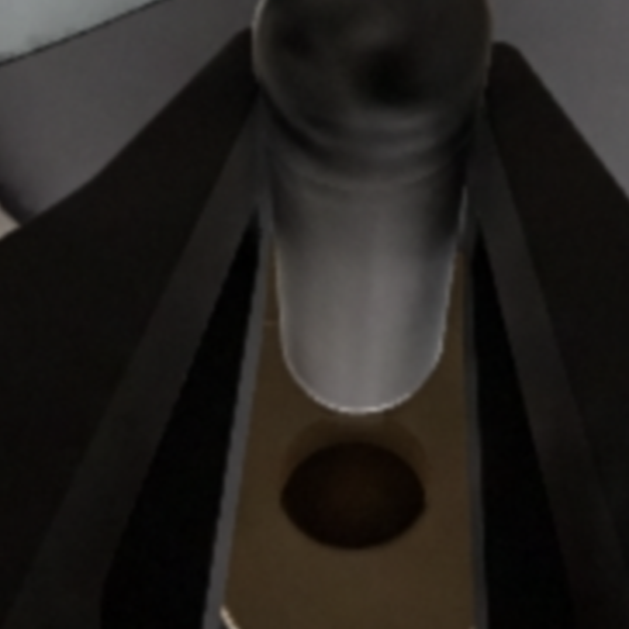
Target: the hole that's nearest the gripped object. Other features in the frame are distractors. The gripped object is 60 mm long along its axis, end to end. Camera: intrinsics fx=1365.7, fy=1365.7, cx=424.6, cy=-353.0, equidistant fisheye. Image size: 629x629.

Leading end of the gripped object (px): [359, 356]
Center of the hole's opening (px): [354, 479]
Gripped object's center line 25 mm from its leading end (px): [361, 242]
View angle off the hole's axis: 16.1°
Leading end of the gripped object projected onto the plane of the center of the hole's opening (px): [354, 444]

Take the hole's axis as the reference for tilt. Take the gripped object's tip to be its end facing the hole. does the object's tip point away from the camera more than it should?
no

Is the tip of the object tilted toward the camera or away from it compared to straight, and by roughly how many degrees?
Toward the camera, 3.6°

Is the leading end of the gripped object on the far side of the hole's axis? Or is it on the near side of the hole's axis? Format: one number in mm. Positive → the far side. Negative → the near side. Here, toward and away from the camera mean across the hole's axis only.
4.7

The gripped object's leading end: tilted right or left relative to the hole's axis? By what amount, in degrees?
0.9° right
